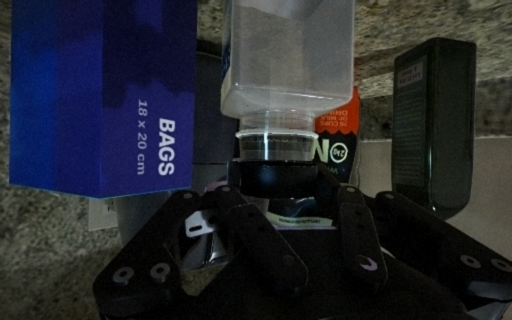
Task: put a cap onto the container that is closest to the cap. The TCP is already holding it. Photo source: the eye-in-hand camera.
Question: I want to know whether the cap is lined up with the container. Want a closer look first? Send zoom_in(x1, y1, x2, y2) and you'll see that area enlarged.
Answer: zoom_in(160, 70, 320, 230)
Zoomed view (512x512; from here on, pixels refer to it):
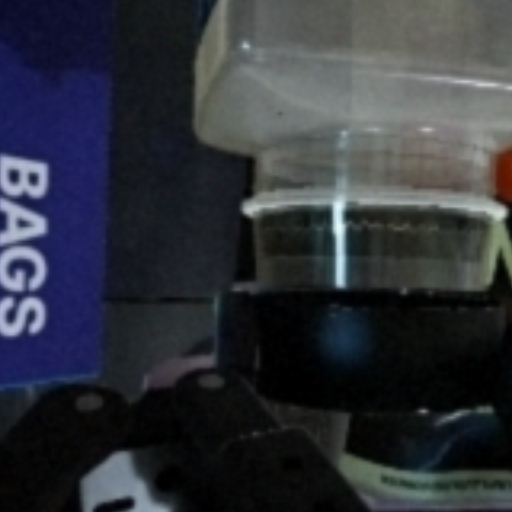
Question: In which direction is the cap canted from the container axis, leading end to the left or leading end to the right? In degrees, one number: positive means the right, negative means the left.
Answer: 0
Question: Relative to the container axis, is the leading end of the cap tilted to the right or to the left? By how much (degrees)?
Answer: 0 deg
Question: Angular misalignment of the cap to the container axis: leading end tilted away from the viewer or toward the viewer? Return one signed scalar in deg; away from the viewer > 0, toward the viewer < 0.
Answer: -3
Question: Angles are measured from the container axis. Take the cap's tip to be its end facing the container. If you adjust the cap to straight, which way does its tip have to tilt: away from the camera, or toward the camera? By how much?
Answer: Away from the camera, 3 degrees
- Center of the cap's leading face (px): (373, 299)
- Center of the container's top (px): (370, 288)
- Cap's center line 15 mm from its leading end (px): (370, 368)
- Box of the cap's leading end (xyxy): [245, 290, 503, 310]
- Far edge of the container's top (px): (370, 289)
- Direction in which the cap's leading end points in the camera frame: [0.03, -1.00, -0.05]
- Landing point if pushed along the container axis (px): (373, 288)
